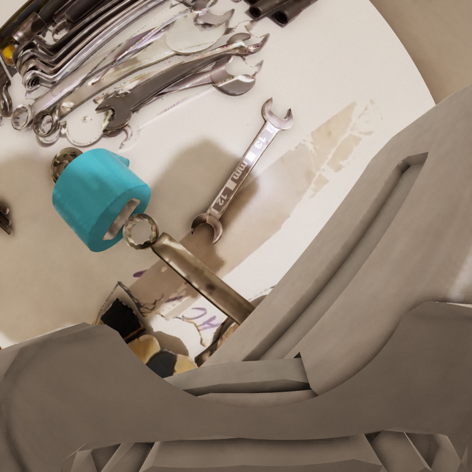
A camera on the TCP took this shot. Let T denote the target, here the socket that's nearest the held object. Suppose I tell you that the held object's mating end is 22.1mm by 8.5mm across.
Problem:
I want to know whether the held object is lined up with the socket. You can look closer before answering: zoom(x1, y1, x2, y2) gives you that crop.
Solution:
zoom(50, 180, 210, 340)
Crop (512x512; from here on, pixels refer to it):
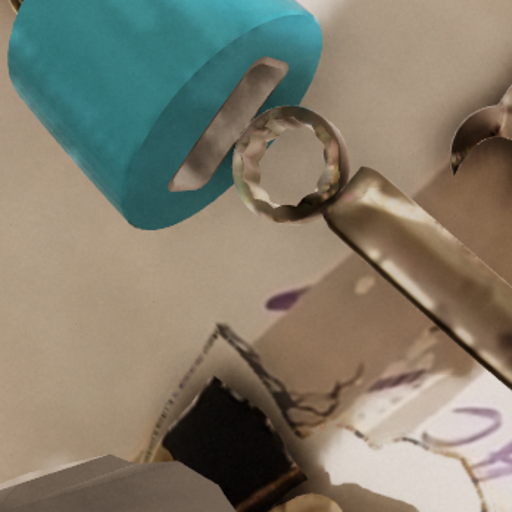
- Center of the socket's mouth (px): (228, 126)
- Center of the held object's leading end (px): (251, 130)
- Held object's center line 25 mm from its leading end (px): (342, 213)
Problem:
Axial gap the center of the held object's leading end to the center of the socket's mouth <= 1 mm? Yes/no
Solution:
Yes
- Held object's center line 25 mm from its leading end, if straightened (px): (343, 215)
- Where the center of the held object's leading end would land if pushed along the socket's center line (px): (249, 128)
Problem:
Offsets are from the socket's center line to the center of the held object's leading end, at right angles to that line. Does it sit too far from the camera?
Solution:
Yes.
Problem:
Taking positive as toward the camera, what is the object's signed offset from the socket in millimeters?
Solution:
-8.9 mm
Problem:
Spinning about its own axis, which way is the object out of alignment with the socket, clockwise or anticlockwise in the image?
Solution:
It's out clockwise.
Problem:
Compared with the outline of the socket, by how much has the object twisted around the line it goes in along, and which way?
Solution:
Clockwise, 8°.
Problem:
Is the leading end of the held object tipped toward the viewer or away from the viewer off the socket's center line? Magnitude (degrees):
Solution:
Away, 5 deg
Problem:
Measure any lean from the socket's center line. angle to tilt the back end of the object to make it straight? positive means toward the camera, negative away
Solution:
-5°
